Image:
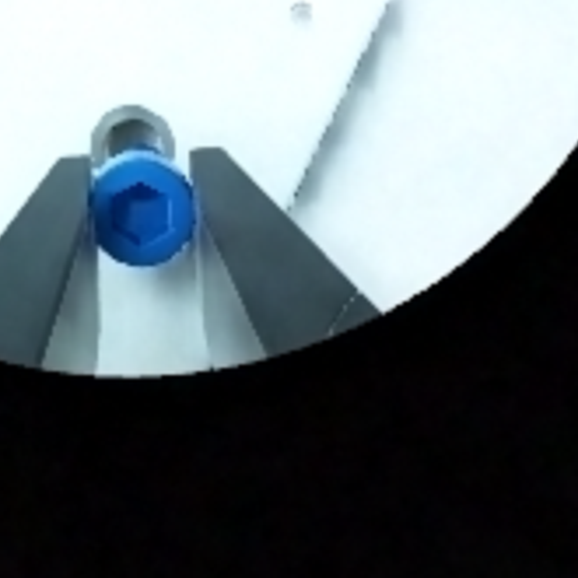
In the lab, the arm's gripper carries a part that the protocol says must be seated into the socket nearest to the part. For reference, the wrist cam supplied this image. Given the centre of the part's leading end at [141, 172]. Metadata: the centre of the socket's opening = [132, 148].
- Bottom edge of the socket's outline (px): [132, 178]
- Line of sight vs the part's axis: 9 degrees
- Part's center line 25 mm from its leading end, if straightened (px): [128, 180]

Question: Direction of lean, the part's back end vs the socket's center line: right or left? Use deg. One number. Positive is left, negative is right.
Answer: -3

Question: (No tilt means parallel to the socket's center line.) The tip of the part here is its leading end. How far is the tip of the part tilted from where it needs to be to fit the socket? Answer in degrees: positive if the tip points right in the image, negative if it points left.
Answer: -3°

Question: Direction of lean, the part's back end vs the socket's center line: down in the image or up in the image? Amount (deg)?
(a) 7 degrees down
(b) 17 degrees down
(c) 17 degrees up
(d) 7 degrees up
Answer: a

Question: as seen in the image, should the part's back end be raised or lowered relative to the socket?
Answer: it should be raised.

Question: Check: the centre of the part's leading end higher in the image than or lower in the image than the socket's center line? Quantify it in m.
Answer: Lower, 0.0035 m

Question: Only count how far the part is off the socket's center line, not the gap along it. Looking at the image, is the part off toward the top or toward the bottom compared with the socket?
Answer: It's off toward the bottom of the image.
